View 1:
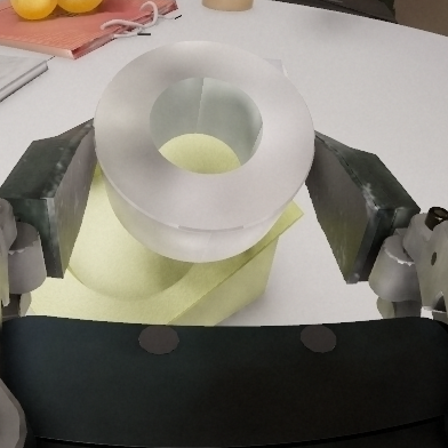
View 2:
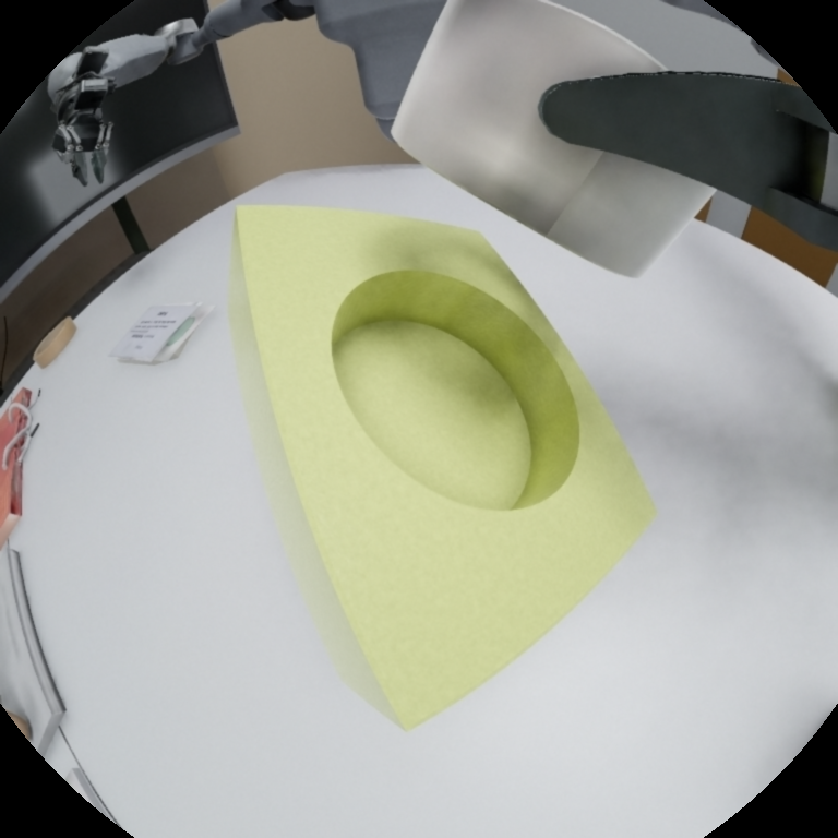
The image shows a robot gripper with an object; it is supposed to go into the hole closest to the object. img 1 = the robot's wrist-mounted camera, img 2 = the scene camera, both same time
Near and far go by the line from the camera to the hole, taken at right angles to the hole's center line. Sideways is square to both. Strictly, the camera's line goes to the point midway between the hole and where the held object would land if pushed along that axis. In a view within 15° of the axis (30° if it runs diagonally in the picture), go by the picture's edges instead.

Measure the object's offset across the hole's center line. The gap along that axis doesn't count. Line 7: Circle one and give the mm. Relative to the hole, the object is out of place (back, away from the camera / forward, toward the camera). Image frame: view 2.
Back, away from the camera, 21.7 mm
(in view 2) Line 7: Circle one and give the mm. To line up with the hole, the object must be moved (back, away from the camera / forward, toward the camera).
Forward, toward the camera, 21.7 mm
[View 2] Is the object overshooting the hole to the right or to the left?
left
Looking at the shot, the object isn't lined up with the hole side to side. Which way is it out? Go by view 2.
Left
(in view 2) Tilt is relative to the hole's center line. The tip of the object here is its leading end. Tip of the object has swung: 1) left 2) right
2
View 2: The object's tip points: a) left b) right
b
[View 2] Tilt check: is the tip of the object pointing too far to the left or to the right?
right
